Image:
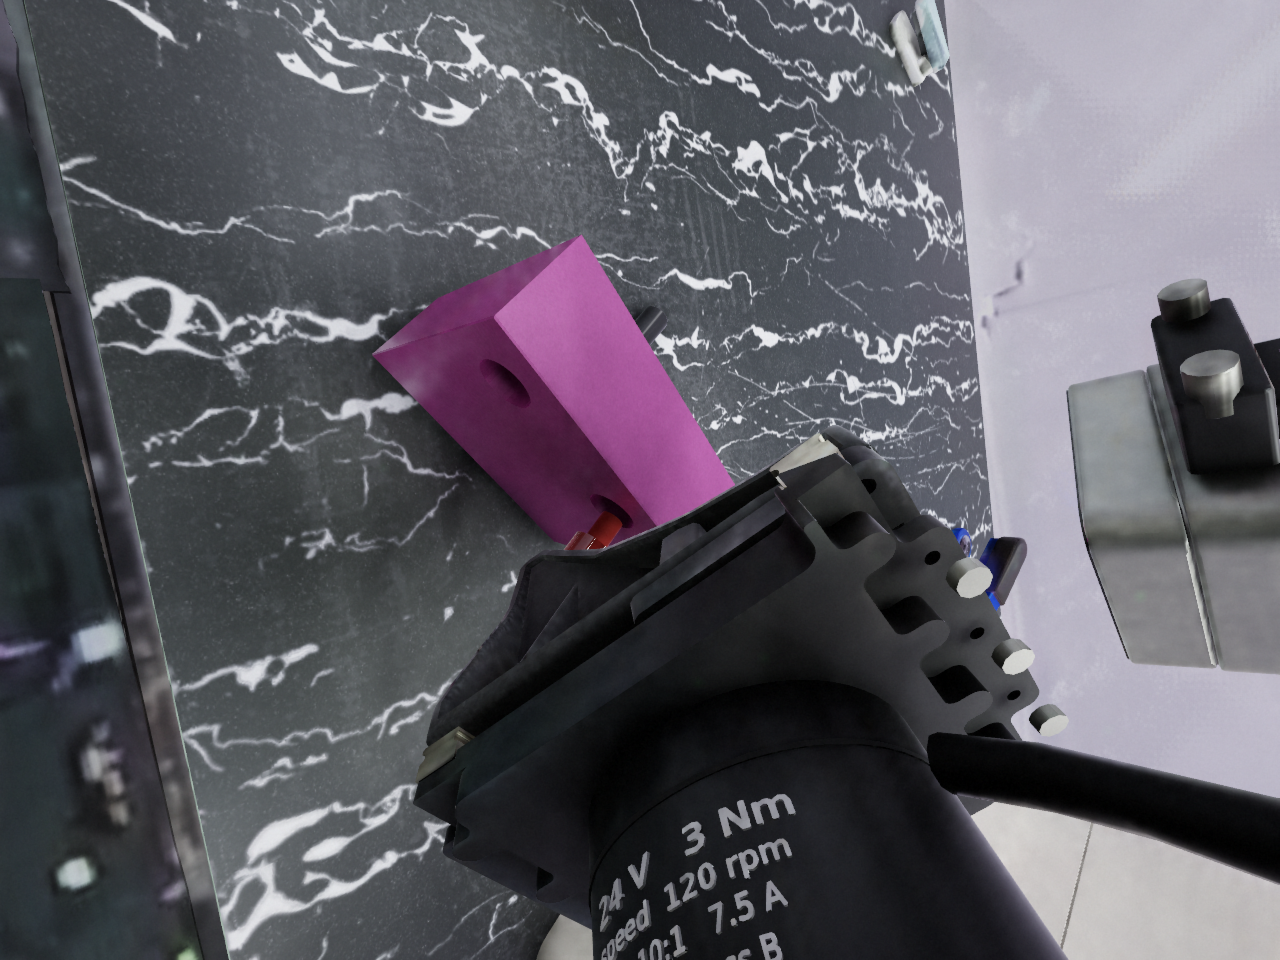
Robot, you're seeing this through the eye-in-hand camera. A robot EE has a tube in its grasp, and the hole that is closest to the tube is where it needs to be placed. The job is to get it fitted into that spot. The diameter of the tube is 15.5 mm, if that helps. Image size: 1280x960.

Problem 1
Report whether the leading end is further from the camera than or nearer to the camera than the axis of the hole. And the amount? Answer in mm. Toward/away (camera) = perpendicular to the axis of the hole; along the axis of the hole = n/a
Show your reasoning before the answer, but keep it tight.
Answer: Leading end at (612,519), hole at (611,511)
Gap along the axis ≈ 1.0 mm
Pushed straight in, it lands at (613,517)
Its miss has a component of 3.1 px further from the camera
Scale that way ≈ 0.91 px/mm
Offset = 3.1 / 0.91 = 3.4 mm
Answer: Further, 3.4 mm
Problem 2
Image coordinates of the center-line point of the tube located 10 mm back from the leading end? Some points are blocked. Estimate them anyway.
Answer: (597,540)
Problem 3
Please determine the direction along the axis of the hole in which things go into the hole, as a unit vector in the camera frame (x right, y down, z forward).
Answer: [0.54, -0.74, 0.41]
